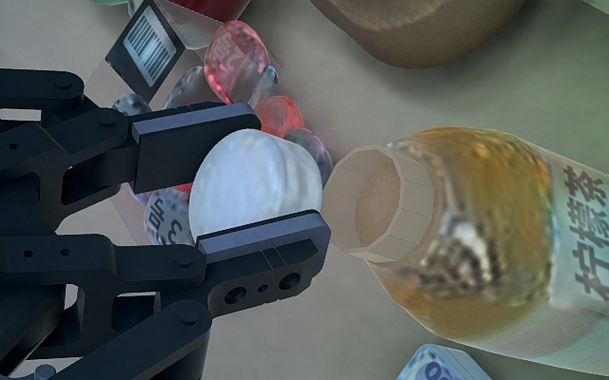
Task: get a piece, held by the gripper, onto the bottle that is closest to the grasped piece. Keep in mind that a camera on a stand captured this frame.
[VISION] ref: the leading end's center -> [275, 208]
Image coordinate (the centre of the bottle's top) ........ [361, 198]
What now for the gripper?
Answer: Move the piece 10 mm up in the image and 8 mm toward the camera. Then guide it straight on.
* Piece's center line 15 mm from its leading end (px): [236, 196]
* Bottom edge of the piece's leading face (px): [254, 273]
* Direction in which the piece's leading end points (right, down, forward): [0.70, 0.23, 0.67]
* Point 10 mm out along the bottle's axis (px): [337, 191]
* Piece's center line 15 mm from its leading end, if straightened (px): [236, 196]
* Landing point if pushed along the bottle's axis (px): [333, 225]
